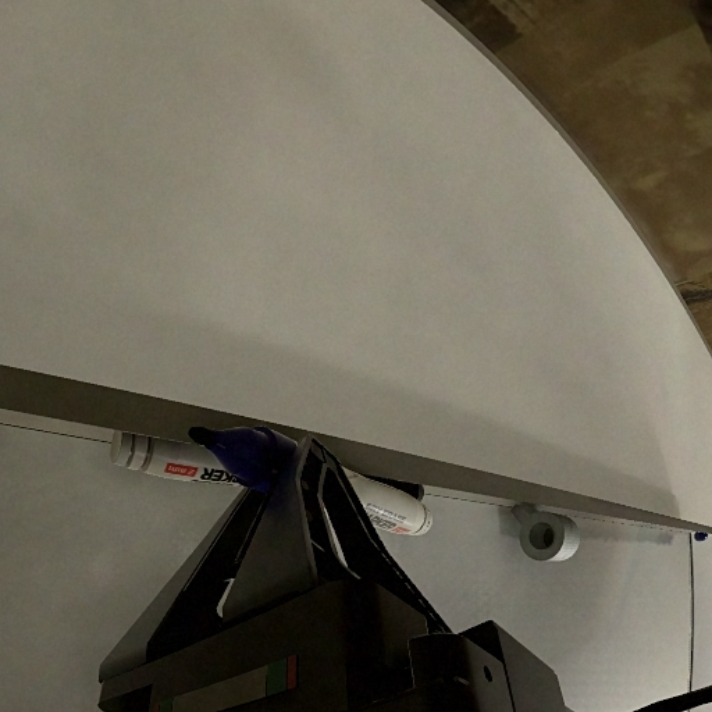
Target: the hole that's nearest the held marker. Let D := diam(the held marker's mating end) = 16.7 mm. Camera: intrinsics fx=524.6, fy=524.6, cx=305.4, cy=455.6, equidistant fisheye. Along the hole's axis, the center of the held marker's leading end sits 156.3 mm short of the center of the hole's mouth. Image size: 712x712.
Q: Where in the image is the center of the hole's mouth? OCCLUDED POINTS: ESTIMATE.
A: (541, 536)
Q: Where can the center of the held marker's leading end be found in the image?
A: (419, 520)
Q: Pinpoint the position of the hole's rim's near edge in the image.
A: (554, 537)
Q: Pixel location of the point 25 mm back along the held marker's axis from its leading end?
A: (391, 509)
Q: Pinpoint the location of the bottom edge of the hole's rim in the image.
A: (539, 549)
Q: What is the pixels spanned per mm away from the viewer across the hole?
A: 1.3
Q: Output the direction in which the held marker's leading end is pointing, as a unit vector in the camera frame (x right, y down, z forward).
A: [0.61, 0.27, 0.75]
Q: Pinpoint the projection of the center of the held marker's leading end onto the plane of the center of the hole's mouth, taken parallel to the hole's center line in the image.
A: (541, 536)
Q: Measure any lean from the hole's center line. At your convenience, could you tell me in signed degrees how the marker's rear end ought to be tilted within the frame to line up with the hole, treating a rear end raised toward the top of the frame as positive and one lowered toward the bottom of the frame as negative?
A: -6°
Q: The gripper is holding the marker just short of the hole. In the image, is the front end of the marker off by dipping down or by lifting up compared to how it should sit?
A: down
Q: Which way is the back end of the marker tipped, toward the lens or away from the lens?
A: Toward the lens
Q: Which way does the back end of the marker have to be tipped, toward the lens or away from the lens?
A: Away from the lens
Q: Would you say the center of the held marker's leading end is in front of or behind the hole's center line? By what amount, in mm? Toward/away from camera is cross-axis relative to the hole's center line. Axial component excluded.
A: 0 mm
